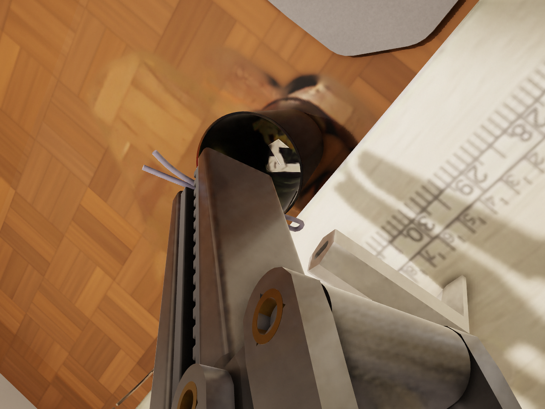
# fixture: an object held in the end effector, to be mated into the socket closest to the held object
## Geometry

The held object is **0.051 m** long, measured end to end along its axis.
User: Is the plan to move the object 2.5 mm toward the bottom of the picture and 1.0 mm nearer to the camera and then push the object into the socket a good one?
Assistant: No. Tilt the object's back end 11° toward the top of the picture and 18° further from the camera, pivoting on its leading end. Then make that move, and slide it straight in.
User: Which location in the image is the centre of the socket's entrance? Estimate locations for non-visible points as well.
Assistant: (321, 250)
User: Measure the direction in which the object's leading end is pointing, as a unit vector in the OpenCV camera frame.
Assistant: [0.85, 0.35, 0.40]
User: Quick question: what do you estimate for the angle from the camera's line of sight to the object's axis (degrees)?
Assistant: 62
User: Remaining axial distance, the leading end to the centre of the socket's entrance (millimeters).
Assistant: 8.5 mm
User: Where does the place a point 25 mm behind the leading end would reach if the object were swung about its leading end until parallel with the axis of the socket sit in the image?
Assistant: (235, 182)
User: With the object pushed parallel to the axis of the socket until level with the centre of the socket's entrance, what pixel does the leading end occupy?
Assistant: (325, 242)
